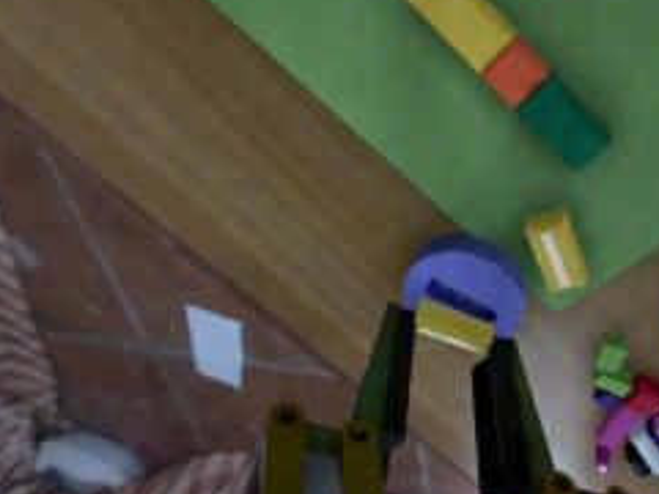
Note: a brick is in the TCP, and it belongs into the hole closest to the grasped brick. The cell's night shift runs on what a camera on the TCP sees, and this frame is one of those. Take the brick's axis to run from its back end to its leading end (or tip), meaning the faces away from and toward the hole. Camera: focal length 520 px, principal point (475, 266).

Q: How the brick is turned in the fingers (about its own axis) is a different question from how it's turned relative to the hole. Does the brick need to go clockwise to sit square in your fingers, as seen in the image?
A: No

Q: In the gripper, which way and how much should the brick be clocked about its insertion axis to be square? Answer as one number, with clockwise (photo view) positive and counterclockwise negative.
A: -4°

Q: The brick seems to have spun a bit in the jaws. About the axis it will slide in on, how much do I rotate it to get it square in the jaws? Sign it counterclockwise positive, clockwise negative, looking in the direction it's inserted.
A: 4°

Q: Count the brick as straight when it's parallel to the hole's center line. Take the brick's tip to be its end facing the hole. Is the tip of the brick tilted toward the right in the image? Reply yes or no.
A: no

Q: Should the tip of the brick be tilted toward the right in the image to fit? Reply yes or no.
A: yes

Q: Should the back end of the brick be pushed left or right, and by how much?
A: Left, 9°

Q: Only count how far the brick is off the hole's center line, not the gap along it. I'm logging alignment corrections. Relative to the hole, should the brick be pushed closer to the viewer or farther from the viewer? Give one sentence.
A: It should be pushed farther from the viewer.

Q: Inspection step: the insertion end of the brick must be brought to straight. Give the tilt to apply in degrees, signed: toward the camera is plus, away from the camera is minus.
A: -7°

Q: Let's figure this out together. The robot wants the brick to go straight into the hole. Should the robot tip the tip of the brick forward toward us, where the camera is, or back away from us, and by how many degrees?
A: Back away from us, 7 degrees.
